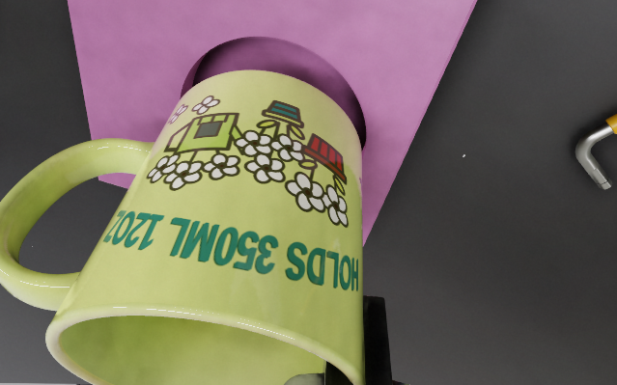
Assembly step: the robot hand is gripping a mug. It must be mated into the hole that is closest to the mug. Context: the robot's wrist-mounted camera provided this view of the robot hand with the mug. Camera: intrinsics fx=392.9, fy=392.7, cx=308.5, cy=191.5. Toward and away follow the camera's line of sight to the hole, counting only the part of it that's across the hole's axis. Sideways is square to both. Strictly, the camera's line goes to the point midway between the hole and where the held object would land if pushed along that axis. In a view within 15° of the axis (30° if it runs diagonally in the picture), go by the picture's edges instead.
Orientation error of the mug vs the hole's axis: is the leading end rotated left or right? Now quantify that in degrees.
9 degrees left

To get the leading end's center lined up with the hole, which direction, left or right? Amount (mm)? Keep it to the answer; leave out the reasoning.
2.4 mm left

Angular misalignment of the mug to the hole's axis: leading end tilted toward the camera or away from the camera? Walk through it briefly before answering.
If it were straight, the mug would be seen about 37° from end-on
It's seen about 43° from end-on
Its rear end leans 43 - 37 = 6° away from the camera, so its leading end points toward the camera
So: Toward

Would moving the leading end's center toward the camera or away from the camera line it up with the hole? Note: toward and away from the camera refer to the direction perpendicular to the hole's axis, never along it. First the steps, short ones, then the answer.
Leading end at [266, 153], hole at [270, 134]
Gap along the axis ≈ 7.0 mm
Pushed straight in, it lands at [270, 145]
Its miss has a component of 9.7 px away from the camera
Scale that way ≈ 1.81 px/mm
Offset = 9.7 / 1.81 = 5.4 mm
So: Toward
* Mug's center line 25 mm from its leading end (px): [255, 195]
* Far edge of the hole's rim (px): [238, 195]
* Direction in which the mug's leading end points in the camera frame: [0.09, -0.73, 0.68]
